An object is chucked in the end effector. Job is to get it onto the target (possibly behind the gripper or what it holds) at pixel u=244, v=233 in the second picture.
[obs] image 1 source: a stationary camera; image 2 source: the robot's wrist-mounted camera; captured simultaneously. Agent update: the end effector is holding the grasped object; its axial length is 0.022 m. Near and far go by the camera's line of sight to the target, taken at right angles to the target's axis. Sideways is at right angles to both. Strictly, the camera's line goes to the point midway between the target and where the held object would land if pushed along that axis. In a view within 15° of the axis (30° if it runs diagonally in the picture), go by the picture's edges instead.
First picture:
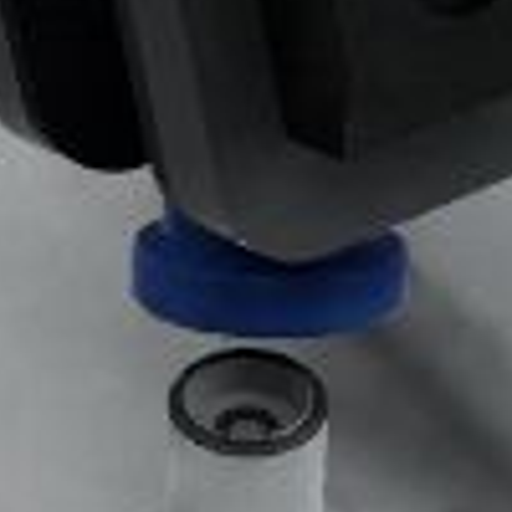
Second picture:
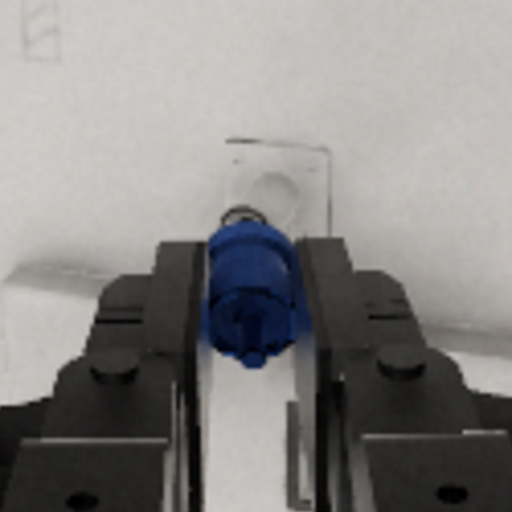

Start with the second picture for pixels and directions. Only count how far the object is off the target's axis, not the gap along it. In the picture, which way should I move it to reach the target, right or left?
left
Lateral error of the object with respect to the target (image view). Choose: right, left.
Right
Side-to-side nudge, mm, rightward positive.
-3 mm
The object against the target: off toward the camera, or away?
away
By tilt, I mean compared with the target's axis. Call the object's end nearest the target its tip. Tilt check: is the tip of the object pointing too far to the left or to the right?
left
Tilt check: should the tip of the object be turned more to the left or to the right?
right
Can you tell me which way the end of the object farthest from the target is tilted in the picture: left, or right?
Right
